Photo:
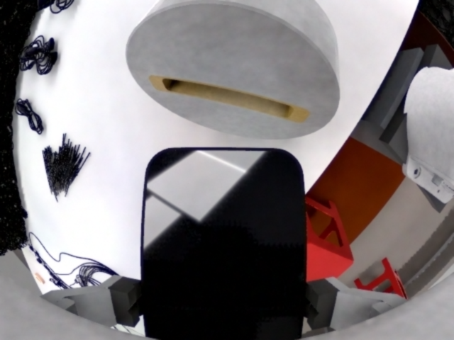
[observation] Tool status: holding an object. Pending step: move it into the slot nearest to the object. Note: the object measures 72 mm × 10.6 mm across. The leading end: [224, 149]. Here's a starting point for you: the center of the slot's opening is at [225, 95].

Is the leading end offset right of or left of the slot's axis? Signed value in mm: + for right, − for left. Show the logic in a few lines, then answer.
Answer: Leading end at [224, 149], slot at [225, 95]
Gap along the axis ≈ 31.8 mm
Pushed straight in, it lands at [240, 93]
Its miss has a component of 13.8 px right
Scale that way ≈ 1.88 px/mm
Offset = 13.8 / 1.88 = 7.3 mm
Answer: 7.3
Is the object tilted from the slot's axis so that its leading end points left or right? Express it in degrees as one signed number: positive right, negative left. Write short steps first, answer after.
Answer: Leading end at [224, 149]
50 mm back along its center line: [223, 261]
If it were straight, that would be at [194, 254]
The difference has a component of 27.5 px right
At about 2.29 px/mm, that's 27.5 / 2.29 = 12.0 mm
Its rear end leans asin(12.0 / 50) = 14° that way, so its leading end points left
Answer: -14
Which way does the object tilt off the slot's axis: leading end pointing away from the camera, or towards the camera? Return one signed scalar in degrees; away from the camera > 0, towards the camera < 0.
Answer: 8
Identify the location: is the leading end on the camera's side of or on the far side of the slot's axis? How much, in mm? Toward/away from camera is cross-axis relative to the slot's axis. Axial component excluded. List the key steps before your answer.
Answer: Leading end at [224, 149], slot at [225, 95]
Gap along the axis ≈ 31.8 mm
Pushed straight in, it lands at [240, 93]
Its miss has a component of 7.0 px towards the camera
Scale that way ≈ 0.96 px/mm
Offset = 7.0 / 0.96 = 7.3 mm
Answer: 7.3 mm to the camera's side
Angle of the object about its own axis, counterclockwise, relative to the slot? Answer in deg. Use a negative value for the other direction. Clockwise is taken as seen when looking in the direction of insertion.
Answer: 0
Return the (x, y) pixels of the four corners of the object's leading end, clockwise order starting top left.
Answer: [161, 145], [287, 146], [282, 153], [166, 153]
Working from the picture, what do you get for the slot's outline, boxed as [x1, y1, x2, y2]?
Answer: [160, 77, 295, 118]
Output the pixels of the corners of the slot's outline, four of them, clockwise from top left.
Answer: [160, 77], [295, 107], [288, 118], [166, 90]
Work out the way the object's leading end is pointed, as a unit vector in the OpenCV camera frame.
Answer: [0.01, -0.96, 0.28]
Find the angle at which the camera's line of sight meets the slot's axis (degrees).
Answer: 60
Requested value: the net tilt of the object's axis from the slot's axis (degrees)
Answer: 16
